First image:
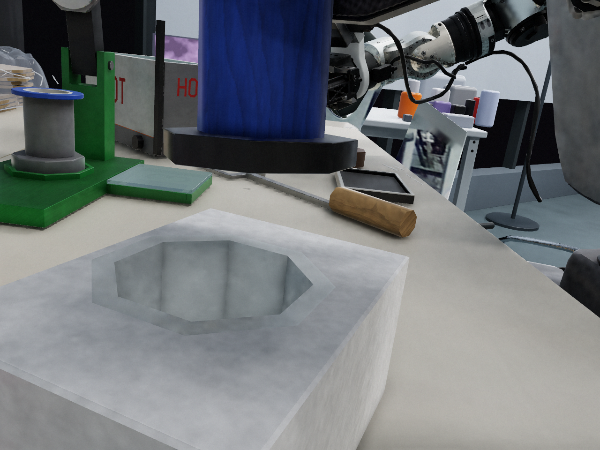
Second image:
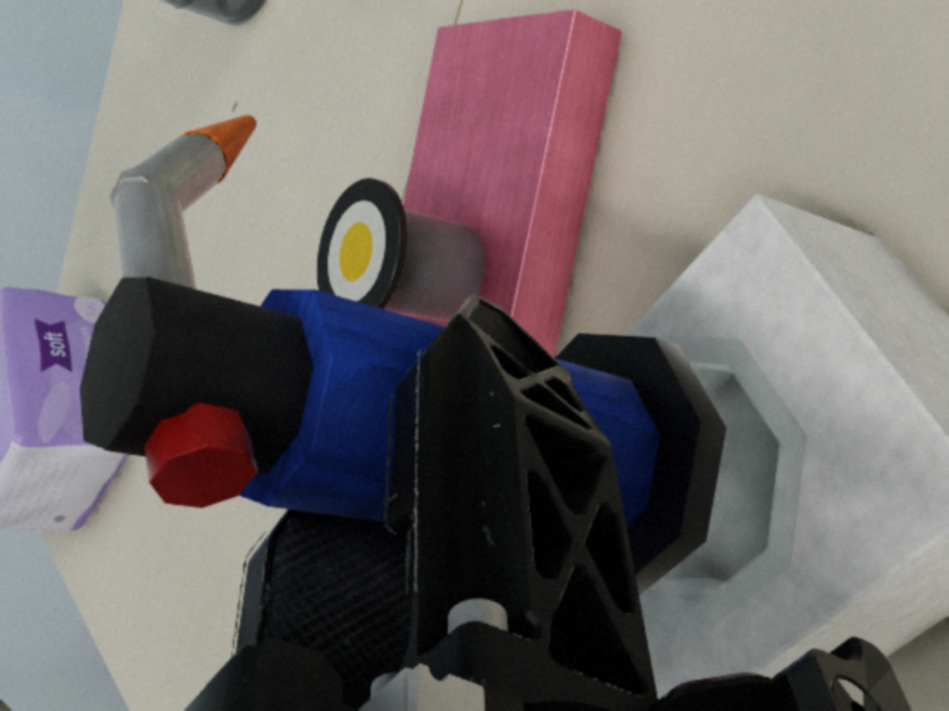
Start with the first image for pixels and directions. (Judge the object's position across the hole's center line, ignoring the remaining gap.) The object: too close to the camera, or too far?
Too far

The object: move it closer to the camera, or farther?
Closer

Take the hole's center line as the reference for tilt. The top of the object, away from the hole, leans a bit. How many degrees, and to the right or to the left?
3° to the left

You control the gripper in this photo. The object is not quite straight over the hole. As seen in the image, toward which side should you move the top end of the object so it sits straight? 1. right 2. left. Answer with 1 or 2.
1

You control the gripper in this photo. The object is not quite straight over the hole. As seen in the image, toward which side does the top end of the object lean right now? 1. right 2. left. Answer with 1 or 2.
2

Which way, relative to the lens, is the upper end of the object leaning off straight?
Away from the lens

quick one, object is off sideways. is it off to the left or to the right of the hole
to the right
